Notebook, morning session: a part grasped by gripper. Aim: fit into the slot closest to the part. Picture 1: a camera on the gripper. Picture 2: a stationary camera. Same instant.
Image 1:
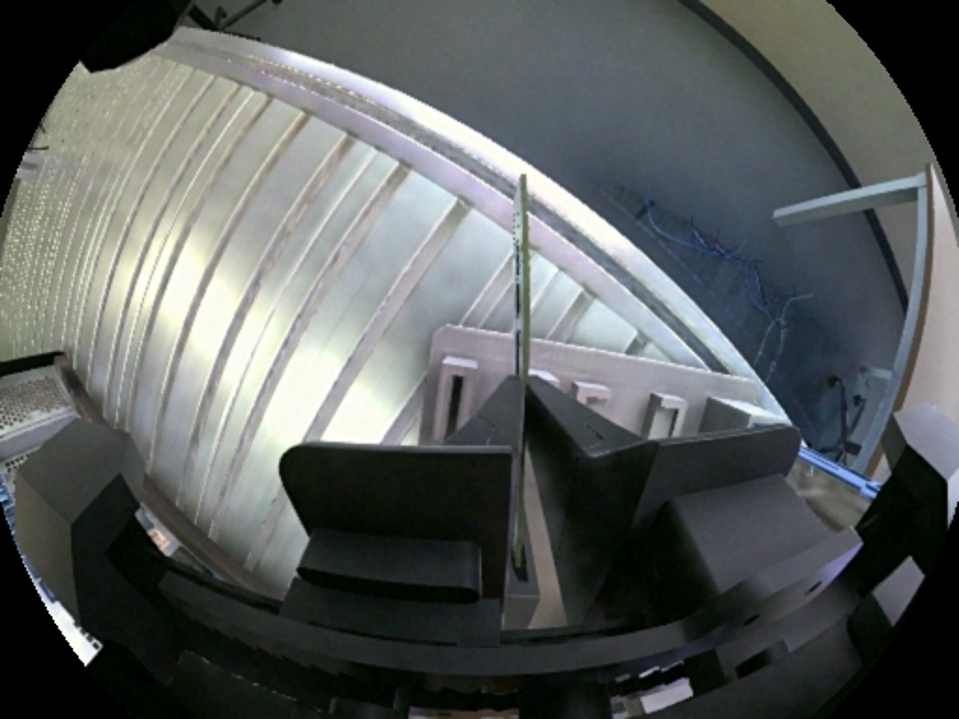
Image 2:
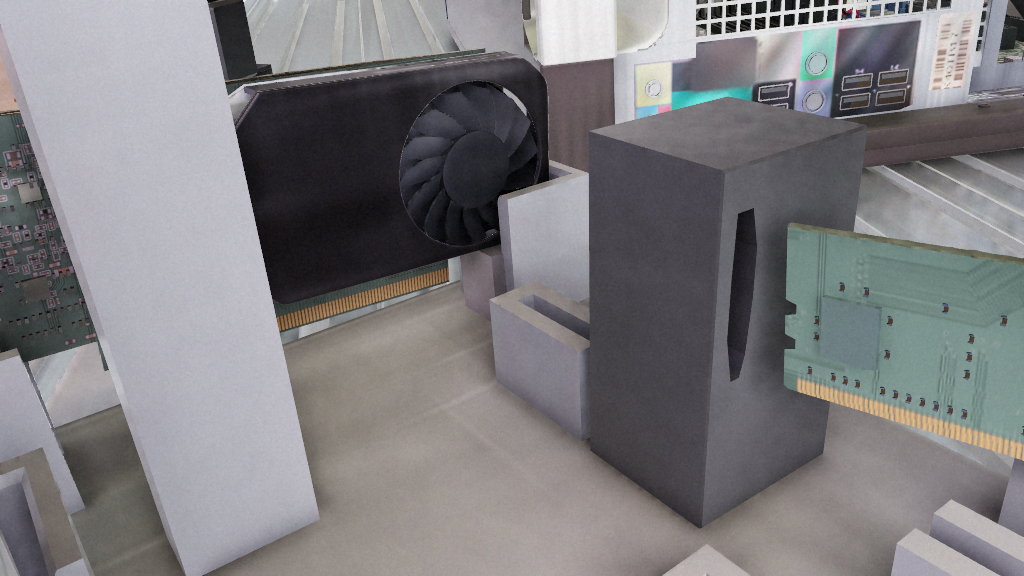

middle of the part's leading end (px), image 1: [515, 541]
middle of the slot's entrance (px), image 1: [518, 554]
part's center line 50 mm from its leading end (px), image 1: [519, 436]
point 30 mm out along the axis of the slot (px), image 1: [534, 498]
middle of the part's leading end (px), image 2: [786, 308]
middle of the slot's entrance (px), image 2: [741, 298]
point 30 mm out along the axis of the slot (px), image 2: [896, 365]
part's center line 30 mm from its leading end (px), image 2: [971, 351]
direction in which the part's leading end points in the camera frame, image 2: [-0.71, -0.20, 0.67]
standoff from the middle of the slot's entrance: 7.4 mm
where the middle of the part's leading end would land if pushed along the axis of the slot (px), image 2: [752, 294]
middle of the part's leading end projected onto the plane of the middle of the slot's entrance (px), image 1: [511, 554]
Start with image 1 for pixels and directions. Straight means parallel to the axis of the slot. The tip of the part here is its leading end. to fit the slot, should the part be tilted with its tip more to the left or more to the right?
left
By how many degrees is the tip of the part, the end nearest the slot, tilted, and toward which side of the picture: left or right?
9° to the right
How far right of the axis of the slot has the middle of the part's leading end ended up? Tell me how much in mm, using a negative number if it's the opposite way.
-2.8
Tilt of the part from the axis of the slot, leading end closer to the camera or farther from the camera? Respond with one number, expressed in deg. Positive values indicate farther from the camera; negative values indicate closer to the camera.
7
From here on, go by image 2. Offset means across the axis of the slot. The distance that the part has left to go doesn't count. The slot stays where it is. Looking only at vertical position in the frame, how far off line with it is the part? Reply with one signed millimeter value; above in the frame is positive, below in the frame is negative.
+1.5 mm
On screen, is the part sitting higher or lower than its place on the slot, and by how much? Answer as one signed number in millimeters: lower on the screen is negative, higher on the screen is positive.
+1.5 mm
